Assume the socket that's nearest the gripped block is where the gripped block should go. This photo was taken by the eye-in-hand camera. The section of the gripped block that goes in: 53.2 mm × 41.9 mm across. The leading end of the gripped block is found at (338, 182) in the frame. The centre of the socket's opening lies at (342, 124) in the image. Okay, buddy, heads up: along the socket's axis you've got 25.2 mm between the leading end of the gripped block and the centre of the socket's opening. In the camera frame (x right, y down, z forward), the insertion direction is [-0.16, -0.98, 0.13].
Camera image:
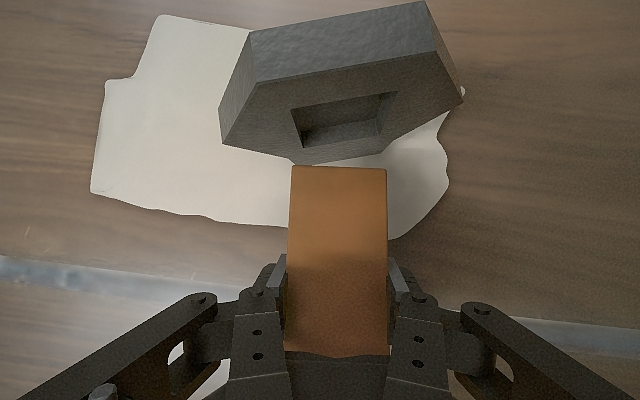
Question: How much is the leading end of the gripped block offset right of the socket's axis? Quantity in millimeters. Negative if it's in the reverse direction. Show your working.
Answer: Leading end at (338, 182), socket at (342, 124)
Gap along the axis ≈ 25.2 mm
Pushed straight in, it lands at (330, 136)
Its miss has a component of 13.8 px left
Scale that way ≈ 2.0 px/mm
Offset = 13.8 / 2.0 = 6.9 mm
Answer: -6.9

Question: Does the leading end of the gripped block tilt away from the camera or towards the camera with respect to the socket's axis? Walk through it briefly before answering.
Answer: If it were straight, the gripped block would be seen about 80° from end-on
It's seen about 73° from end-on
Its rear end leans 80 - 73 = 7° towards the camera, so its leading end points away from the camera
Answer: away

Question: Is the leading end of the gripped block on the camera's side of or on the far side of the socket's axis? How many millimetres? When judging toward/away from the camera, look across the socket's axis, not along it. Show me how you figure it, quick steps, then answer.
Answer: Leading end at (338, 182), socket at (342, 124)
Gap along the axis ≈ 25.2 mm
Pushed straight in, it lands at (330, 136)
Its miss has a component of 9.2 px away from the camera
Scale that way ≈ 0.66 px/mm
Offset = 9.2 / 0.66 = 13.9 mm
Answer: far side, 13.9 mm
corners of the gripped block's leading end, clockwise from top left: (291, 163), (387, 167), (373, 197), (302, 193)
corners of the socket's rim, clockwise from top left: (289, 109), (398, 90), (379, 135), (303, 148)
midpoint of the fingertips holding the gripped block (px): (336, 279)
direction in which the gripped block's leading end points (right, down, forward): [0.06, -0.97, 0.24]
